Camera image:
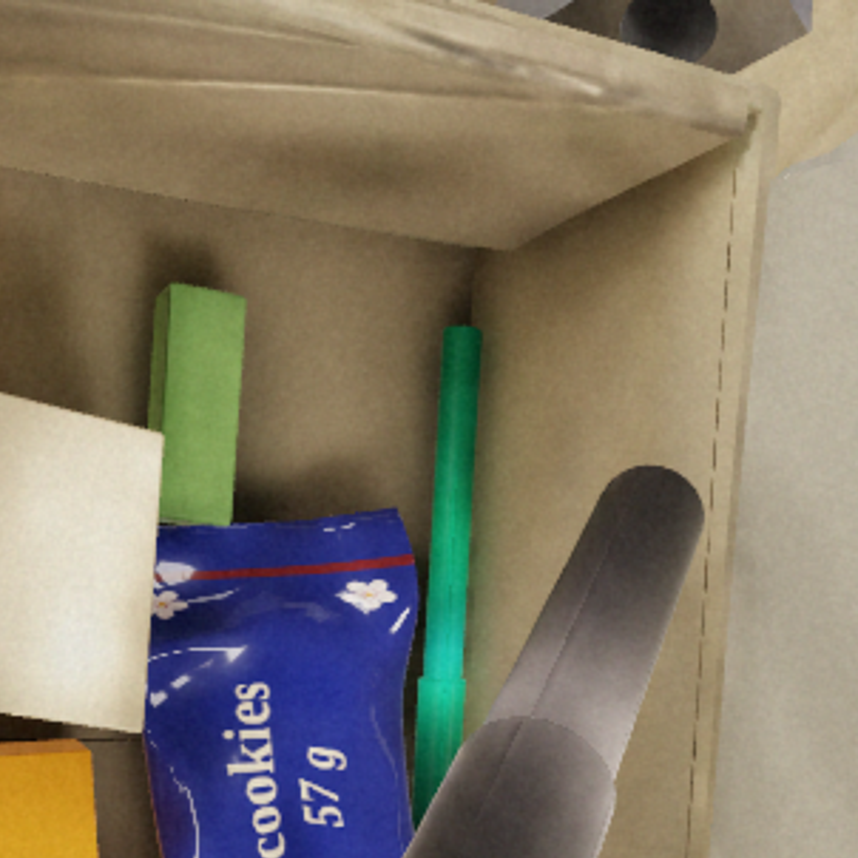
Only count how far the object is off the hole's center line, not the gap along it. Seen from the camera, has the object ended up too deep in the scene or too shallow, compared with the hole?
Too shallow
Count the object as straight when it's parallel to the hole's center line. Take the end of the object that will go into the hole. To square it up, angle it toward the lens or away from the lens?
Toward the lens
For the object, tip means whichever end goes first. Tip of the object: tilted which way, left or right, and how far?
9° to the right
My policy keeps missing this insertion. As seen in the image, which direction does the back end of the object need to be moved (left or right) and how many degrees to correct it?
Right, 9 degrees
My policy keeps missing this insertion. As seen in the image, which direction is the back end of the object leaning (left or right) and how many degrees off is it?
Left, 9 degrees
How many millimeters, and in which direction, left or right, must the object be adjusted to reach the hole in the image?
3 mm, left
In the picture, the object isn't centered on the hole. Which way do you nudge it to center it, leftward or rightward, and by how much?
Leftward, 3 mm
